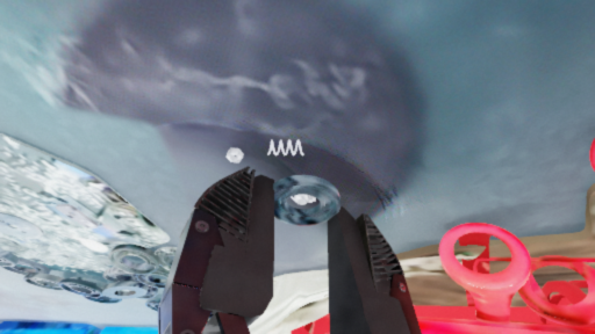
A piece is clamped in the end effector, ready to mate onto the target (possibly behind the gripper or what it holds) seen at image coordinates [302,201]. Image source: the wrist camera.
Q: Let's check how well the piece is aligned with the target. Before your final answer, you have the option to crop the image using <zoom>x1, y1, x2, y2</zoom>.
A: <zoom>250, 130, 370, 250</zoom>
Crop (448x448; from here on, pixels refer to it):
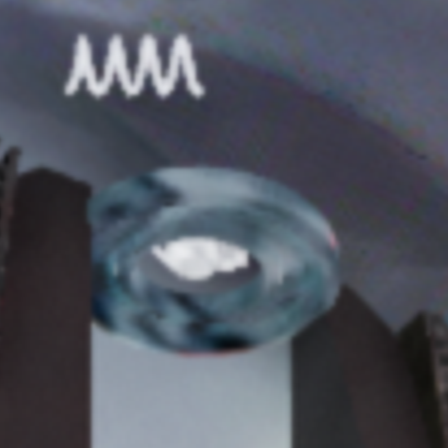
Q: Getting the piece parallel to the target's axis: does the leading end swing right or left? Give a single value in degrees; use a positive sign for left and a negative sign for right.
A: 0
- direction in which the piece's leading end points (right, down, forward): [0.04, -0.72, 0.69]
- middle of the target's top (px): (195, 264)
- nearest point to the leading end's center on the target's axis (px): (194, 277)
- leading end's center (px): (199, 256)
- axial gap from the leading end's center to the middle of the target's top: 2.7 mm
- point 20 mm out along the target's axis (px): (192, 361)
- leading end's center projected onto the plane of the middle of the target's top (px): (199, 244)
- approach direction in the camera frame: [0.04, -0.72, 0.70]
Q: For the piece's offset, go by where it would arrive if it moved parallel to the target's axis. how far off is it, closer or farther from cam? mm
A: closer, 6.0 mm
